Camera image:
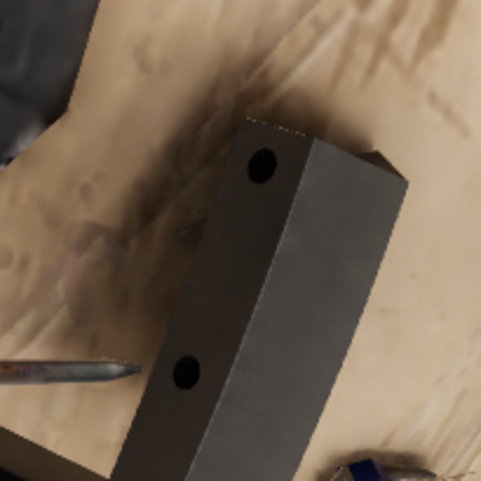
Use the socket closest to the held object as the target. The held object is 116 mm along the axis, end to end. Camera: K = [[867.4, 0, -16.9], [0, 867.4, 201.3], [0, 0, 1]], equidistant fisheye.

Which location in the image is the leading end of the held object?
[138, 369]
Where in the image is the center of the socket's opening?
[186, 372]
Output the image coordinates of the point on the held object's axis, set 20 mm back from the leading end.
[62, 371]
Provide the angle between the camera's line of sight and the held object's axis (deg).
42
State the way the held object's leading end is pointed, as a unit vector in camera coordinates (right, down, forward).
[0.79, 0.11, 0.60]
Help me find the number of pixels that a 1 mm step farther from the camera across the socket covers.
3.7
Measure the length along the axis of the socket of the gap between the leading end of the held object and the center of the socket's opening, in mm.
13.8
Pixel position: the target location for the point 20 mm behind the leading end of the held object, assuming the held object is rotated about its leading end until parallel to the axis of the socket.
[60, 361]
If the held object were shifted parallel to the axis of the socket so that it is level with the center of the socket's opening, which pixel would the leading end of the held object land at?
[185, 373]
